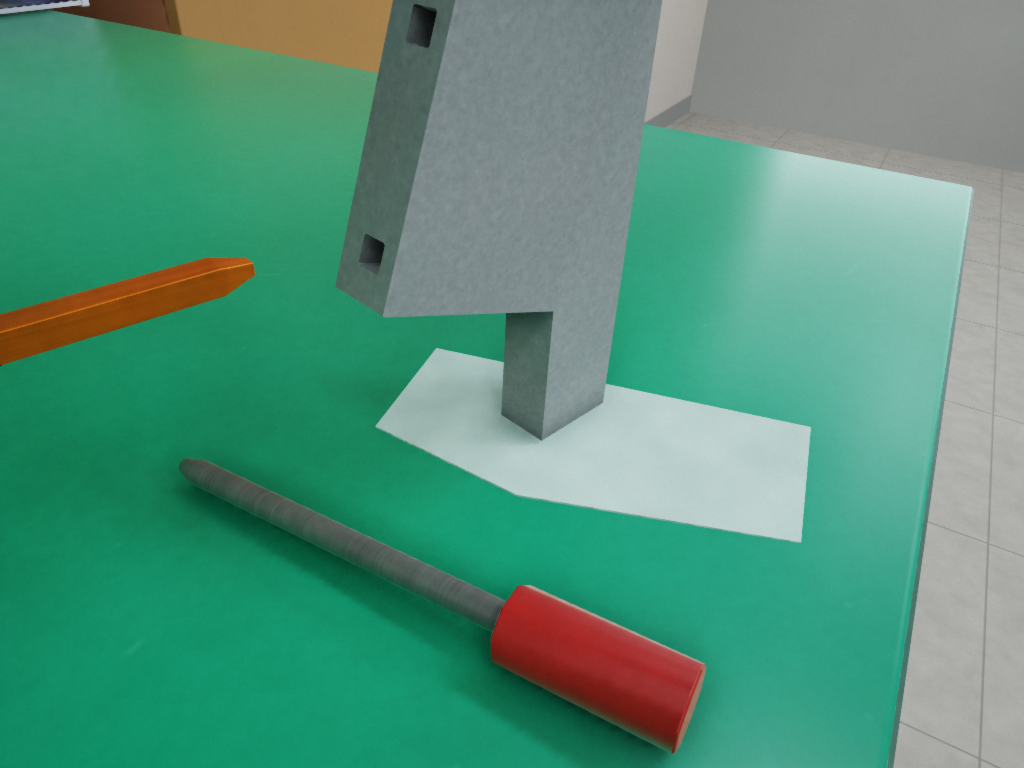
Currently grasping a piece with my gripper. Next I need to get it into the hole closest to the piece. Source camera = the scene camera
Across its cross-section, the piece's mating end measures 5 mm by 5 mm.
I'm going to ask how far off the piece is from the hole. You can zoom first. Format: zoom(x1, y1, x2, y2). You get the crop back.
zoom(40, 0, 500, 460)
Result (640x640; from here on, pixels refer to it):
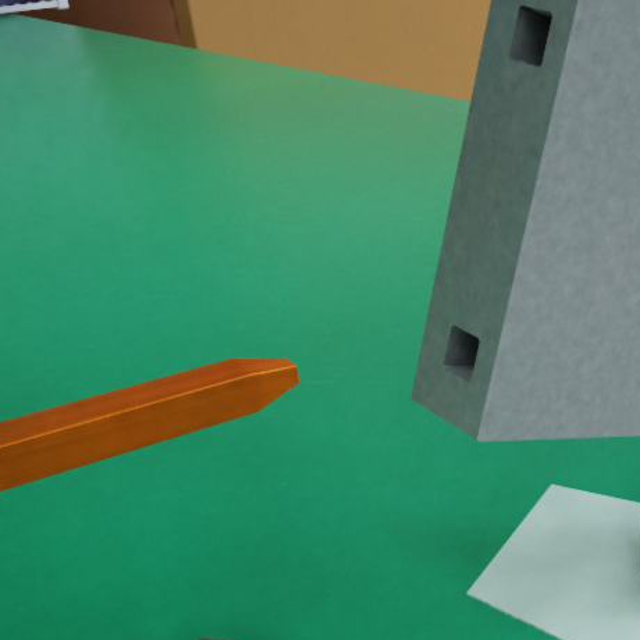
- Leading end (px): (294, 370)
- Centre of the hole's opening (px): (461, 353)
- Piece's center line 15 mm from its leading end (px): (165, 408)
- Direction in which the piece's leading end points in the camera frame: [0.74, -0.37, 0.57]
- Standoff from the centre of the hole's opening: 18 mm
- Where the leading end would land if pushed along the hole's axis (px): (421, 374)
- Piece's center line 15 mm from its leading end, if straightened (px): (164, 367)
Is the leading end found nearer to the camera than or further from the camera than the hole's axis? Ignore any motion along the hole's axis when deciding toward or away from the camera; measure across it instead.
Further
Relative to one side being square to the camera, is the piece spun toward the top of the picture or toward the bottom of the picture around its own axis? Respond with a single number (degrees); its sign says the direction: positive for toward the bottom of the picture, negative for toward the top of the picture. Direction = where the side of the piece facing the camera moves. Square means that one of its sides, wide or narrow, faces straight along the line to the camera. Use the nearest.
27
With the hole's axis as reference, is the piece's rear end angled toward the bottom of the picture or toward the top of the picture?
Down
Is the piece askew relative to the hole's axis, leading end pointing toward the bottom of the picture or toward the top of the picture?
Up
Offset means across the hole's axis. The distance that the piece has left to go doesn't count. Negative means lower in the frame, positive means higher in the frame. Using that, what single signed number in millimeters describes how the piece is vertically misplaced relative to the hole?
-3 mm
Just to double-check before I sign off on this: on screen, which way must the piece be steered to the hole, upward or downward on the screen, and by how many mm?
Upward, 3 mm
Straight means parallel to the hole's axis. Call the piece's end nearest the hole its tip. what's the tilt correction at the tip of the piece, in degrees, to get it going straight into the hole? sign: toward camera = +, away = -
-9°
